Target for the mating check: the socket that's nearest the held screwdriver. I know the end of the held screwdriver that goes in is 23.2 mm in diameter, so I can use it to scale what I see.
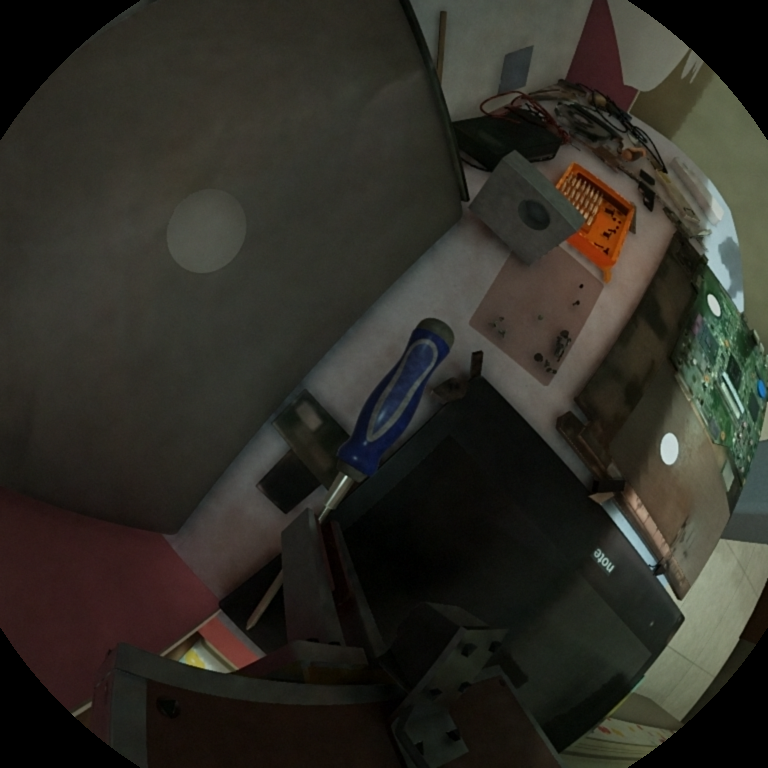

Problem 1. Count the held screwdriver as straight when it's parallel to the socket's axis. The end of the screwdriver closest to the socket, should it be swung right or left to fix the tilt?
It should be swung right.
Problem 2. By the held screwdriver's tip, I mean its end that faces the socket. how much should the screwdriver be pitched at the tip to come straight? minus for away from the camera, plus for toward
+7°
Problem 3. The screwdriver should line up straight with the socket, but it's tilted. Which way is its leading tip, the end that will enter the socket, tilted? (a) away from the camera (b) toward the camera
a
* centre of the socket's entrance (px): (533, 215)
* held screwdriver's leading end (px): (440, 325)
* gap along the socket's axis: 122.9 mm
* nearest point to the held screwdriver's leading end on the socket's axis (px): (433, 319)
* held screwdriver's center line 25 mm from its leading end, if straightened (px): (411, 357)
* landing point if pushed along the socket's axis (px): (539, 219)
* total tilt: 12°
